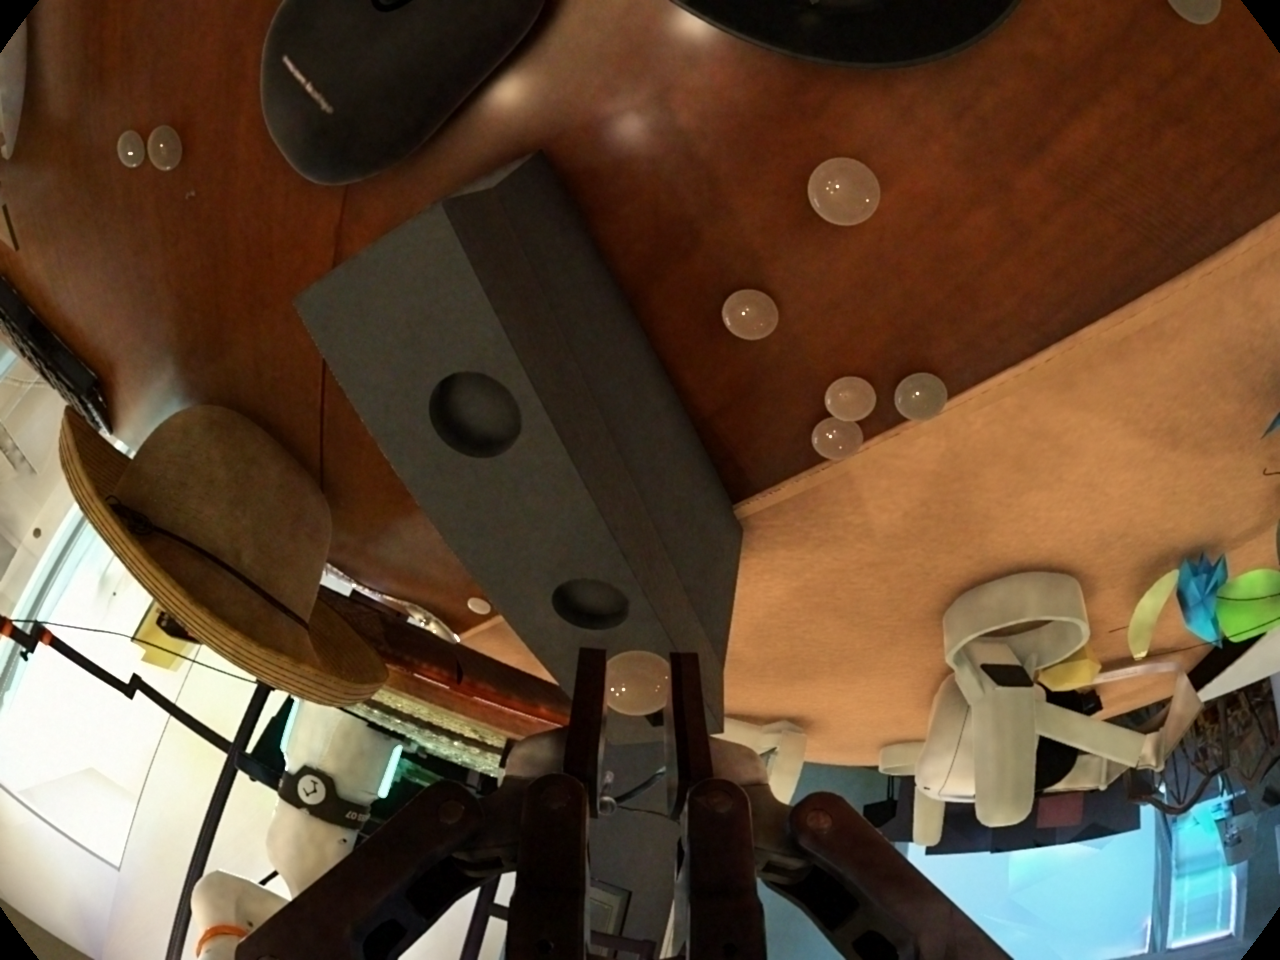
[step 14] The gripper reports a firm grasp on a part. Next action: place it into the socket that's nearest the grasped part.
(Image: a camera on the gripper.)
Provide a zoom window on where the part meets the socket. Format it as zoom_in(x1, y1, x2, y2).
zoom_in(470, 470, 780, 780)
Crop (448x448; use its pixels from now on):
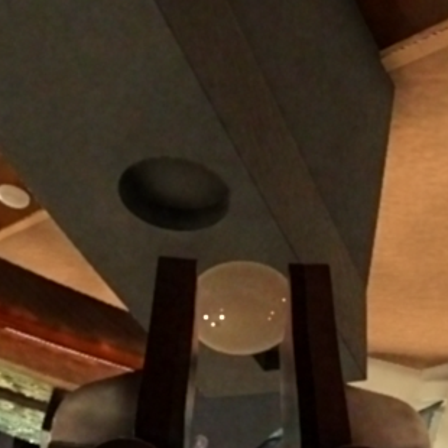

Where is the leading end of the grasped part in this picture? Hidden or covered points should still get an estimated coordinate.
[241, 293]

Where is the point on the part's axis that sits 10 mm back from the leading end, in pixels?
[240, 332]

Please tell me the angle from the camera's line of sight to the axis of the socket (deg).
50

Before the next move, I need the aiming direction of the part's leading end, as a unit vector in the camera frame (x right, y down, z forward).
[0.01, -0.35, 0.93]

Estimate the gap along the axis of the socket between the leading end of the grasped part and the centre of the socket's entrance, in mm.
19.8

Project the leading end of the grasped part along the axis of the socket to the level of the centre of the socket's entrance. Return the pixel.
[251, 210]

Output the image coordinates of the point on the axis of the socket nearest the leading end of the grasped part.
[156, 278]

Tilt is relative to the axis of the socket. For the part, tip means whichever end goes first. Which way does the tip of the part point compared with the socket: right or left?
Left

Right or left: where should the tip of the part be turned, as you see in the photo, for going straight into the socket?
right

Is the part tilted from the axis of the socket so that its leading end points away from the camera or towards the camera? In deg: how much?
15 degrees away

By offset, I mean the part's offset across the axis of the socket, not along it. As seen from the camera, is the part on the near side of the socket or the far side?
far

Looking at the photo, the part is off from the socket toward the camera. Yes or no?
No
